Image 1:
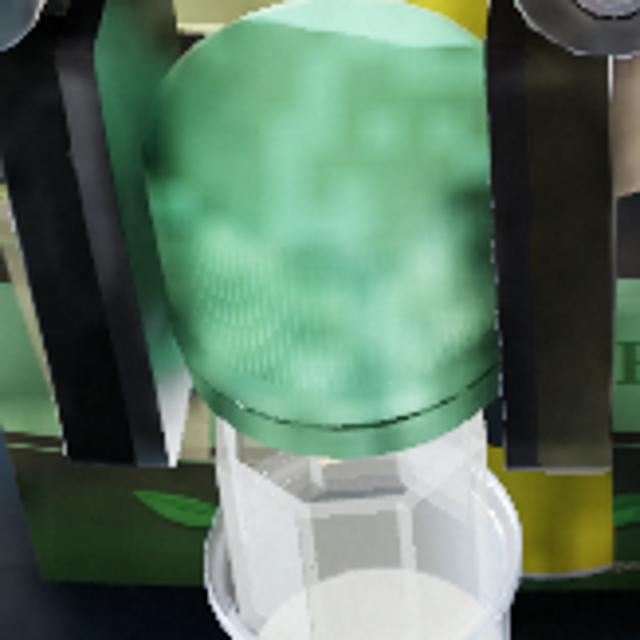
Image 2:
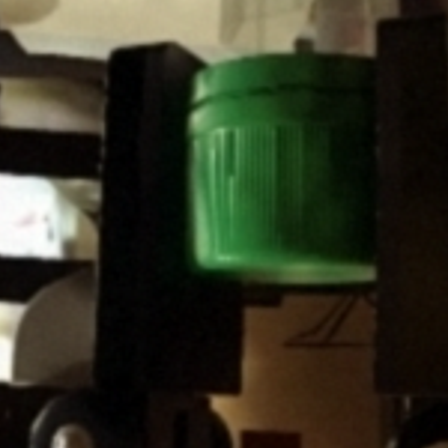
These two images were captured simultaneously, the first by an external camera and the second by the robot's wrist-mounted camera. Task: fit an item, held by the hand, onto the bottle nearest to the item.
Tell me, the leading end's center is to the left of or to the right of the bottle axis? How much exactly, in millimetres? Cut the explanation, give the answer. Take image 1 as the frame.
right, 1.2 mm
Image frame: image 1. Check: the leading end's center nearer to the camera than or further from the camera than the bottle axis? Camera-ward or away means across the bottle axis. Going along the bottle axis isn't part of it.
further
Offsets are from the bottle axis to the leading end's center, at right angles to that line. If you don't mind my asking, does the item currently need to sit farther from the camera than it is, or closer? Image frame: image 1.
closer
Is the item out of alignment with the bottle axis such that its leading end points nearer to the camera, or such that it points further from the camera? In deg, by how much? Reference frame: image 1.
further, 3 deg
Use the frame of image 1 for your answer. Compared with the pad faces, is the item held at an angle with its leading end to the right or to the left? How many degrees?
0 deg
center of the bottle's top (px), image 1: (349, 414)
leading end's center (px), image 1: (356, 325)
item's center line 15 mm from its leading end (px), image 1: (337, 175)
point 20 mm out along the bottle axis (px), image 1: (327, 207)
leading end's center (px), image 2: (304, 83)
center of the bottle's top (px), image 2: (308, 40)
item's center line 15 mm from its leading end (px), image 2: (304, 218)
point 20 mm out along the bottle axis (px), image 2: (307, 212)
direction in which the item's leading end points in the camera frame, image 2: [0.01, -0.97, 0.24]
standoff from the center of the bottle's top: 6.1 mm
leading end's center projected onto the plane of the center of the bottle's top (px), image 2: (304, 31)
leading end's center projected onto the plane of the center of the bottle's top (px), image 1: (362, 385)
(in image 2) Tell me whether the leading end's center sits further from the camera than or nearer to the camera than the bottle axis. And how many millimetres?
nearer, 3.0 mm
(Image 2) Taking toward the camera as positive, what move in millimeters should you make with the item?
-3.0 mm
